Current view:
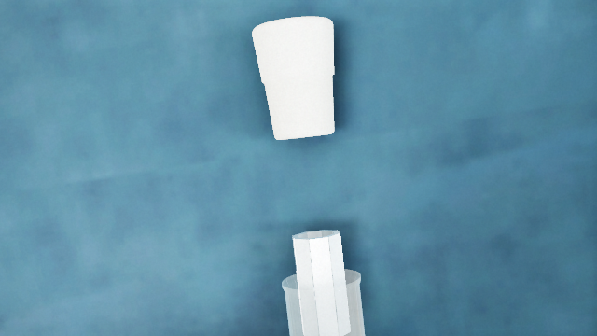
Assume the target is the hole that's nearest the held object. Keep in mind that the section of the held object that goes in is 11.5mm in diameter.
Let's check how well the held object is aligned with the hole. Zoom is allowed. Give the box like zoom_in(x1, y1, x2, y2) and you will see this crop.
zoom_in(170, 16, 490, 336)
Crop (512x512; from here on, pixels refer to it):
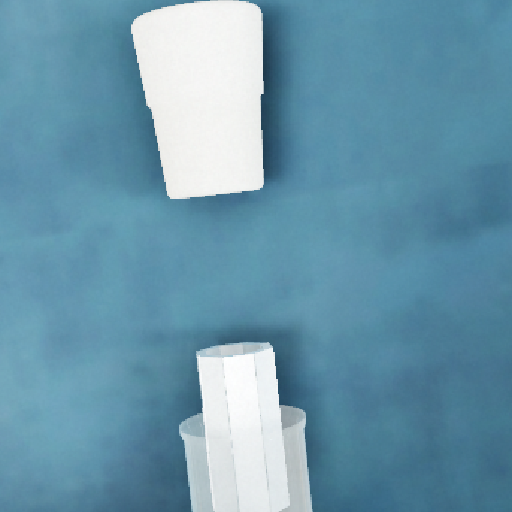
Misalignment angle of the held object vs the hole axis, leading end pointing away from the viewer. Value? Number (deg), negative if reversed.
1.1
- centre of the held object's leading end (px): [234, 349]
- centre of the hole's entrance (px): [216, 193]
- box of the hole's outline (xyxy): [174, 188, 257, 198]
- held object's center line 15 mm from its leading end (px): [244, 445]
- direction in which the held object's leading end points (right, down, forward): [-0.11, -0.99, -0.05]
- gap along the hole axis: 24 mm
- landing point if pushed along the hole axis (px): [216, 193]
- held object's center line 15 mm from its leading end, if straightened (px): [244, 444]
